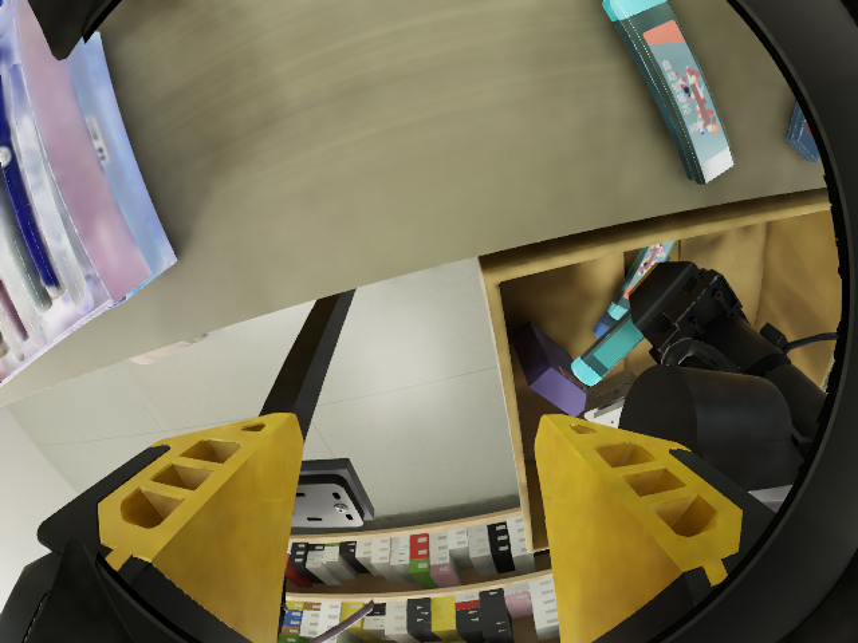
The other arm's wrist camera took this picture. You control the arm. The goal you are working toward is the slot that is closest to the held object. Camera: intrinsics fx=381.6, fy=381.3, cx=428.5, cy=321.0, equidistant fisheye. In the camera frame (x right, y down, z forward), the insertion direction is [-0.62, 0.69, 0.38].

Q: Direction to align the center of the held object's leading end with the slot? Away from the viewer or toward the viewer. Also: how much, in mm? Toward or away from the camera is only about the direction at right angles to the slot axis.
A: Unclear from this view: probably between 4.0 mm toward and 19.0 mm away. I'd look again from closer, or from another side.
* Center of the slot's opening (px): [573, 379]

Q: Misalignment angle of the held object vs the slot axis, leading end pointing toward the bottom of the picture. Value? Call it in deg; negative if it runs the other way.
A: 0

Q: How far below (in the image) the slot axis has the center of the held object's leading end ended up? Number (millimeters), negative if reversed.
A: 3.1

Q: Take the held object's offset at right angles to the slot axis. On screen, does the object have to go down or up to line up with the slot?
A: Up
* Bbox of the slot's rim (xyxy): [560, 367, 584, 390]
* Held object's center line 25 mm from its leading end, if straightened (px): [599, 359]
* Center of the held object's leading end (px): [578, 378]
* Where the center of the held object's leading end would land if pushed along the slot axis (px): [574, 382]
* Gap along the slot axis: 5.2 mm
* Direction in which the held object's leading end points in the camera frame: [-0.62, 0.69, 0.37]
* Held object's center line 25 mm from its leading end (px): [599, 359]
